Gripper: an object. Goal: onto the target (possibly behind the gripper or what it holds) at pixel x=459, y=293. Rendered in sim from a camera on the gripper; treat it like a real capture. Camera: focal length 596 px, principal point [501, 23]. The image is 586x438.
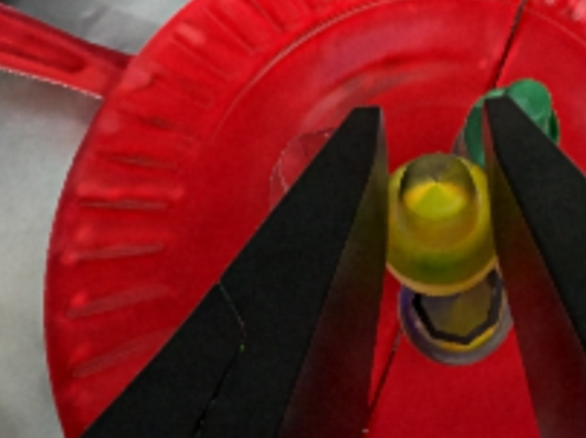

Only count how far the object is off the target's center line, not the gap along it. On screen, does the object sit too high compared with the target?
Yes
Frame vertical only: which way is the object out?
Toward the top
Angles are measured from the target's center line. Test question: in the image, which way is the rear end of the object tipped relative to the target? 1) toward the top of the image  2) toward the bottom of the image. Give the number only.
1
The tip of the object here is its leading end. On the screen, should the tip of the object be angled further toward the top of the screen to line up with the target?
Yes
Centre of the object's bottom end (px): [441, 232]
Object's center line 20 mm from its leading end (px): [438, 205]
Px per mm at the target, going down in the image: 6.1
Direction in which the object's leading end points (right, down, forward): [-0.07, 0.50, 0.86]
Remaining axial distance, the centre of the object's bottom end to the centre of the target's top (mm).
Can't tell exactly when looking along the axis: about 3 to 15 mm. A look from the side would help.
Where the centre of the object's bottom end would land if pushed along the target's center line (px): [441, 239]
